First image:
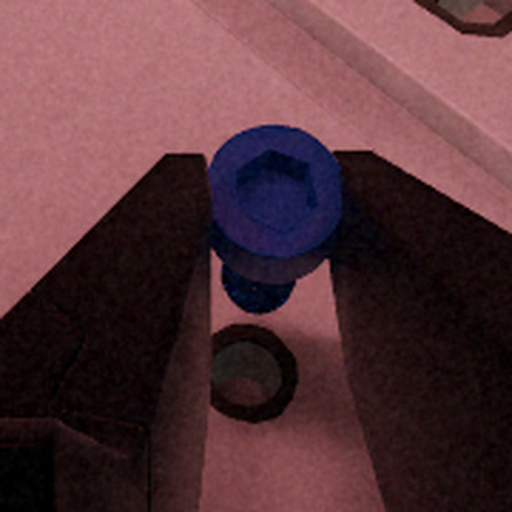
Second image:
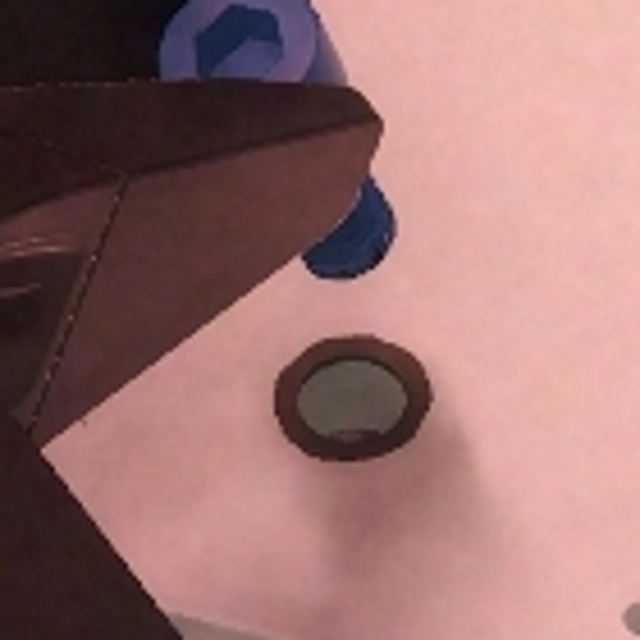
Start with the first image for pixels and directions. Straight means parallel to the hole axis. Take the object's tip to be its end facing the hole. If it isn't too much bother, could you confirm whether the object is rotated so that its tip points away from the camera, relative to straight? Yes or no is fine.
Yes

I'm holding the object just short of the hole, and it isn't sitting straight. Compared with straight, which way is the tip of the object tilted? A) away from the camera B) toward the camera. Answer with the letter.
A
